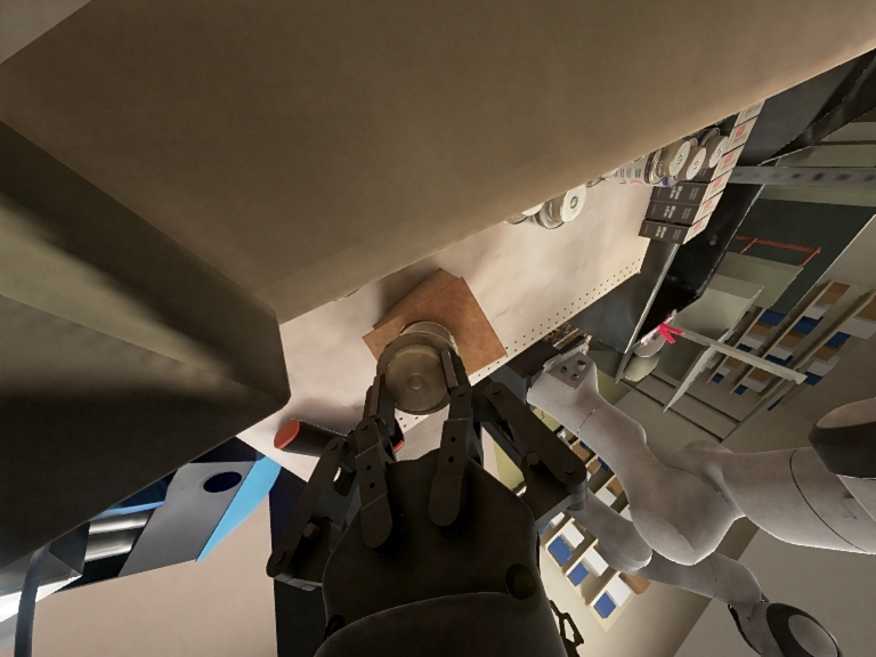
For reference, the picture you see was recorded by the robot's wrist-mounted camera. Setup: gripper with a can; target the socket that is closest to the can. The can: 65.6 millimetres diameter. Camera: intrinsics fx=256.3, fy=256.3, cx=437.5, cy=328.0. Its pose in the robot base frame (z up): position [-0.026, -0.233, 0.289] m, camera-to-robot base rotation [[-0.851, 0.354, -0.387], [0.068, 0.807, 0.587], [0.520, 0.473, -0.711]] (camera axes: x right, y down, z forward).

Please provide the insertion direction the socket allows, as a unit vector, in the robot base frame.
[-0.47, 0.48, -0.74]
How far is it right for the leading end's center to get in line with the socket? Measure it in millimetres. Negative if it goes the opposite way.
-5
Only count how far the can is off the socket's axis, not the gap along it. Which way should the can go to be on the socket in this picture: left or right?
left
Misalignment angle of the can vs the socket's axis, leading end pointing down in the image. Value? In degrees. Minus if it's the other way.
0.4
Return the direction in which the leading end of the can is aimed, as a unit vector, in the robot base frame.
[-0.46, 0.48, -0.75]
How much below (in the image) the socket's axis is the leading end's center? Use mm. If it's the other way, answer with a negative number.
-2
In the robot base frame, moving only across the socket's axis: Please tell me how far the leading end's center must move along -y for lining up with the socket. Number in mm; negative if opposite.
-1
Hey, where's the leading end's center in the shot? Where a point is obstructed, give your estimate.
(427, 351)
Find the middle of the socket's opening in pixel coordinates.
(422, 352)
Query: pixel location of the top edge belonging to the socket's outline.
(422, 320)
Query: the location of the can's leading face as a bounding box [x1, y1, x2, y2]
[396, 321, 457, 381]
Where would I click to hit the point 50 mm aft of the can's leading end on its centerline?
(422, 364)
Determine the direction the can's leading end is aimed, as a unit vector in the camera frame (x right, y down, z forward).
[0.04, -0.13, 0.99]
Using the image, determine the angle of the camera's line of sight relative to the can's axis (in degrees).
13.2°
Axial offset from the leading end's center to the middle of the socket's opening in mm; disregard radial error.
Unclear when looking along the axis: roughly 0 to 10 mm. A side view would help.
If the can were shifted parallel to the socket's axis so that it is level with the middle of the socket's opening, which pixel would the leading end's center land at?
(427, 350)
